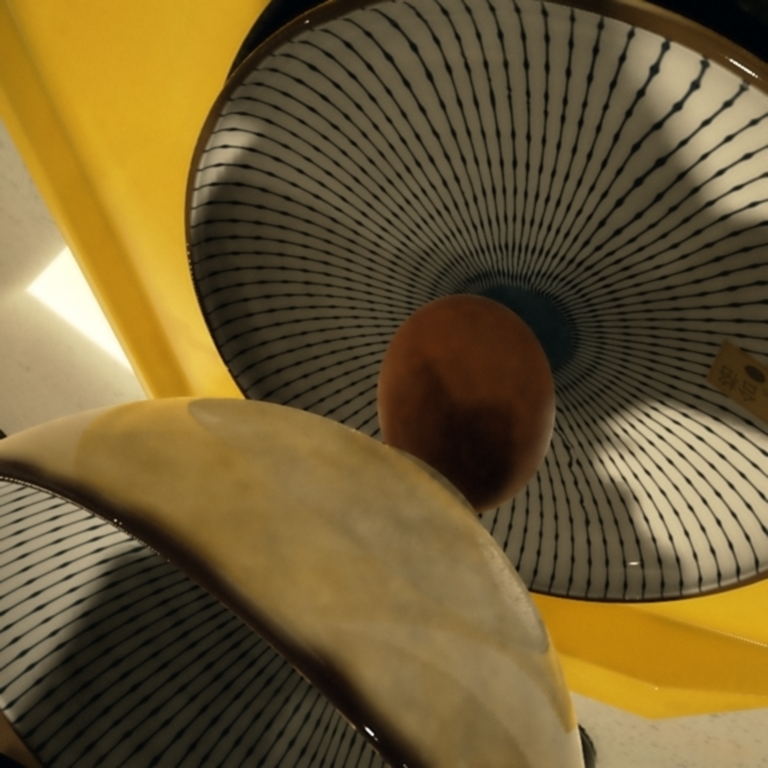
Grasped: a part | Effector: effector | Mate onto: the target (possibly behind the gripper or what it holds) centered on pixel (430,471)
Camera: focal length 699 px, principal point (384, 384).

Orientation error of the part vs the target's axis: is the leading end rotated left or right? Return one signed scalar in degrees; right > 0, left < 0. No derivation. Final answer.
5
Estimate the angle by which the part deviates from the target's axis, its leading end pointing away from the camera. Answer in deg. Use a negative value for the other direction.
9
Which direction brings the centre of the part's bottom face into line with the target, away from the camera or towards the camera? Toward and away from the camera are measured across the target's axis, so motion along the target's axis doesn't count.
towards
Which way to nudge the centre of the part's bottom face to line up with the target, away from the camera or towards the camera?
towards
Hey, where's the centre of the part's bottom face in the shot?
(393, 529)
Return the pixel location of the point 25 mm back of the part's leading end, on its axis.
(333, 613)
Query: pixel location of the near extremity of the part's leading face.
(432, 462)
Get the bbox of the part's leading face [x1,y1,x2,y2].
[304, 437, 496, 611]
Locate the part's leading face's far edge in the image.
(362, 583)
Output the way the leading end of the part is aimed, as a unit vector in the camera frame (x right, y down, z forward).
[0.47, -0.49, 0.73]
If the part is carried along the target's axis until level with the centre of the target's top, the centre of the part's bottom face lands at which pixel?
(422, 476)
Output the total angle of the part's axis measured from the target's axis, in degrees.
11
